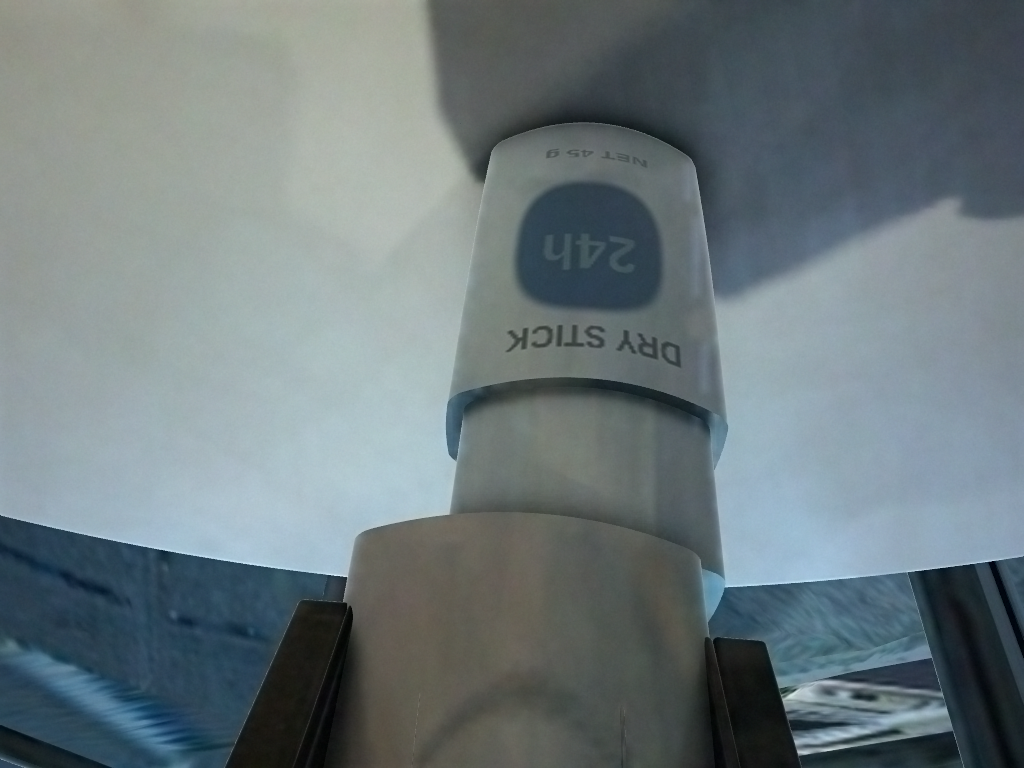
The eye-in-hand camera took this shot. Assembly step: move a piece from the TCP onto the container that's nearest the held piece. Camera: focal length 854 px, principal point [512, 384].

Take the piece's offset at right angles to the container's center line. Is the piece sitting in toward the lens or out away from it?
in
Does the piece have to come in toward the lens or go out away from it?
out
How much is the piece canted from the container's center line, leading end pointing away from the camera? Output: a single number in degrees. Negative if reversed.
0
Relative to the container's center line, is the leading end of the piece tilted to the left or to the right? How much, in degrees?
1° left
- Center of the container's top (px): [579, 592]
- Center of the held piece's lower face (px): [525, 574]
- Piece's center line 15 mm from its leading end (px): [519, 684]
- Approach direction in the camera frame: [0.08, -0.74, 0.67]
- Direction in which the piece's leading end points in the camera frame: [0.06, -0.74, 0.67]
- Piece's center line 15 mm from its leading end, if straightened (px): [516, 684]
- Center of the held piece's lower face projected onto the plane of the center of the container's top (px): [526, 559]
